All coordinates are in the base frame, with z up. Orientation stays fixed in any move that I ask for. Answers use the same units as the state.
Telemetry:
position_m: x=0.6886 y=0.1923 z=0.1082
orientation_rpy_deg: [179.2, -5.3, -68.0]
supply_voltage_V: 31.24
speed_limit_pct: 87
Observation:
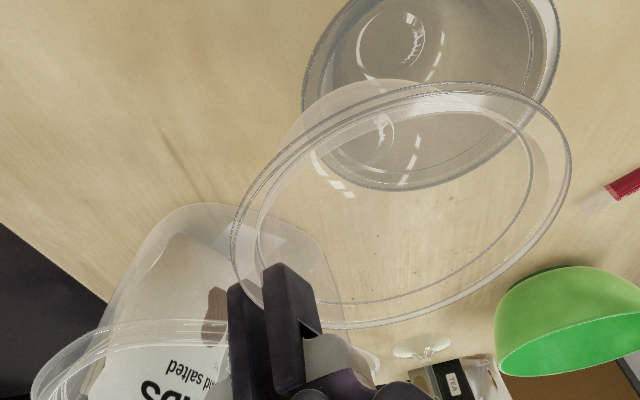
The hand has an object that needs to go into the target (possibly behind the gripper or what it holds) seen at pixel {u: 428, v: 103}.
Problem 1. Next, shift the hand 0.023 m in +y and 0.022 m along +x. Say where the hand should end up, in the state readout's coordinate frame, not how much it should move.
x=0.7106 y=0.2153 z=0.1082
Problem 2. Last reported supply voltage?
31.24 V
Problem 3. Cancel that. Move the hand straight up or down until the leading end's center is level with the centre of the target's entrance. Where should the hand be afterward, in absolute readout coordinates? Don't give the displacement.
x=0.6886 y=0.1923 z=0.1040
